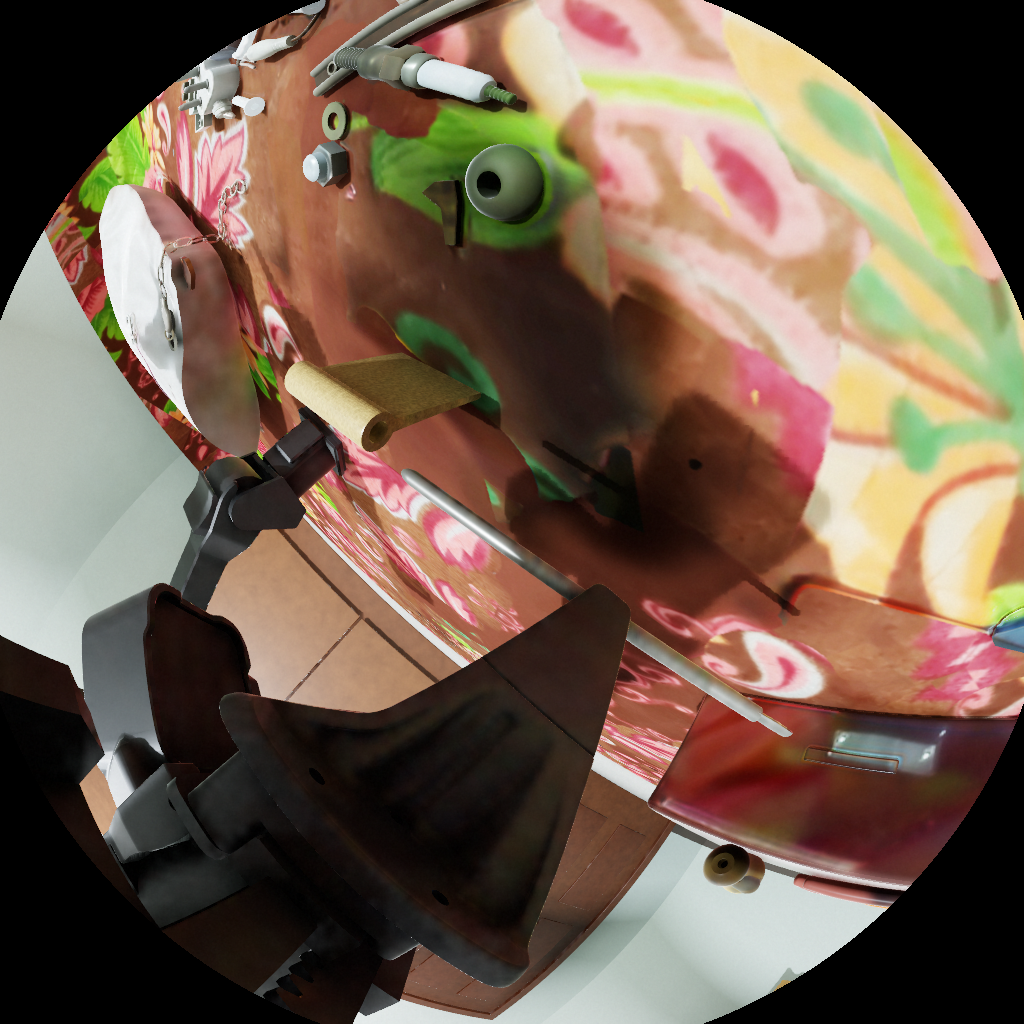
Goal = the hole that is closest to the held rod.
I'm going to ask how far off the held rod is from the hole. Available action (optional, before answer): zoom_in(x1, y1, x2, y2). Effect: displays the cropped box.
zoom_in(270, 380, 500, 610)
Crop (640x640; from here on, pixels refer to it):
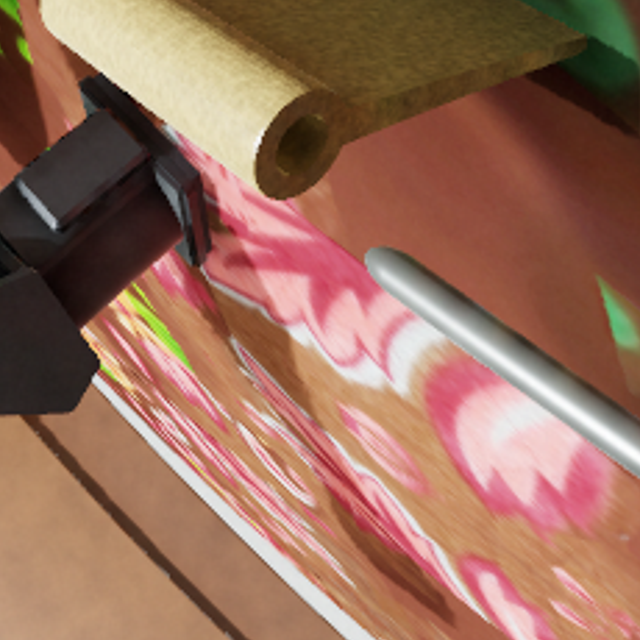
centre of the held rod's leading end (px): [369, 252]
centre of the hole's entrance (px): [301, 145]
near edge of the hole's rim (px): [284, 132]
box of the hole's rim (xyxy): [275, 114, 327, 176]
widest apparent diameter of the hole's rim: 69 px
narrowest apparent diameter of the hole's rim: 41 px
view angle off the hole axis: 52°
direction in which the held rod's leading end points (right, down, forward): [-0.80, -0.54, 0.26]
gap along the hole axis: 21.0 mm
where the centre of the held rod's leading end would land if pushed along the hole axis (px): [247, 162]
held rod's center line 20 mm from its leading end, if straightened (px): [512, 355]
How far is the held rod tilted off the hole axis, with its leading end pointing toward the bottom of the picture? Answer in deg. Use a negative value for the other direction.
0
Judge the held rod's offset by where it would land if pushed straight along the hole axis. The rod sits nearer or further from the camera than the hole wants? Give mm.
Nearer, 6.6 mm.
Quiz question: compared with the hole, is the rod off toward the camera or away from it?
Toward it
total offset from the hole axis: 8.5 mm
